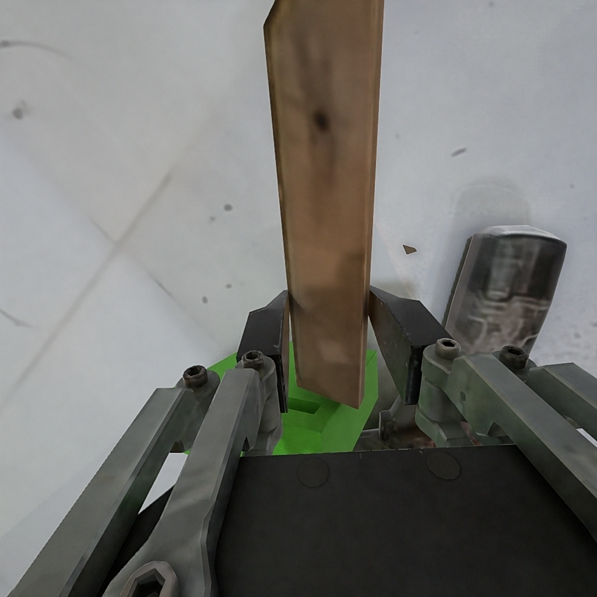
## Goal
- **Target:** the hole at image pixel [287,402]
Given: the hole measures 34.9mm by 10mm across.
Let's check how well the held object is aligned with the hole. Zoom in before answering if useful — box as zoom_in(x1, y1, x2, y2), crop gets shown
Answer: zoom_in(210, 100, 550, 440)
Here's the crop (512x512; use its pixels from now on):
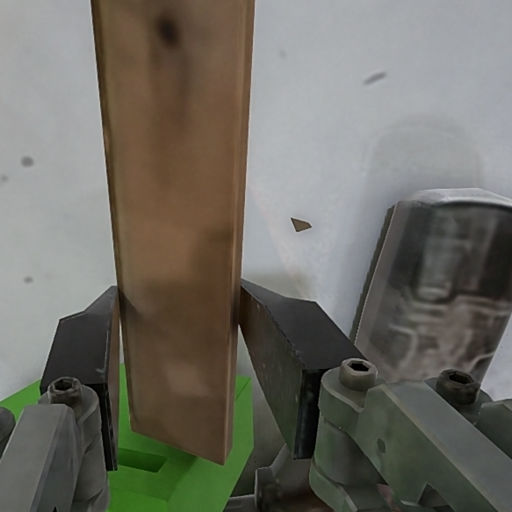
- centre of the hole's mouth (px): (117, 455)
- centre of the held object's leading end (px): (180, 440)
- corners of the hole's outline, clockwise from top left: (67, 453), (83, 440), (169, 457), (156, 473)
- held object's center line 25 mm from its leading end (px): (178, 382)
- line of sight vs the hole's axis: 60 degrees
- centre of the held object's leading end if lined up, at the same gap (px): (116, 442)
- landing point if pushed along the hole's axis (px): (181, 453)
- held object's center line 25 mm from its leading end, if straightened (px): (175, 370)
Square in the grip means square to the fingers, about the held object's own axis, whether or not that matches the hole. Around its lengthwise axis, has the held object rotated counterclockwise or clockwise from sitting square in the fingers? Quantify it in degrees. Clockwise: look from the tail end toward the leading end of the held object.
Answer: 29 degrees clockwise
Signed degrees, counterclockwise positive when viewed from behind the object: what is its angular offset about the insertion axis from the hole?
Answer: -2
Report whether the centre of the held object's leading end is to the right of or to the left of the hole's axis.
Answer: right
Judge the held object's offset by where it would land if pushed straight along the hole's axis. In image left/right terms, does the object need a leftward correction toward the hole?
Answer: Yes
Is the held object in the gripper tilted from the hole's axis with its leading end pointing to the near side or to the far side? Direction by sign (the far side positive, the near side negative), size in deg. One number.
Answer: 17
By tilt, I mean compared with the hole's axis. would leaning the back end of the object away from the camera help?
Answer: yes
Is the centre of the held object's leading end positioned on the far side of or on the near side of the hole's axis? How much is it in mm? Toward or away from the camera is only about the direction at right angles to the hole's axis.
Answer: 2 mm to the near side
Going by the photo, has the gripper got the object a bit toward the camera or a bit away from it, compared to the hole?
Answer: A bit toward the camera, 2 mm.
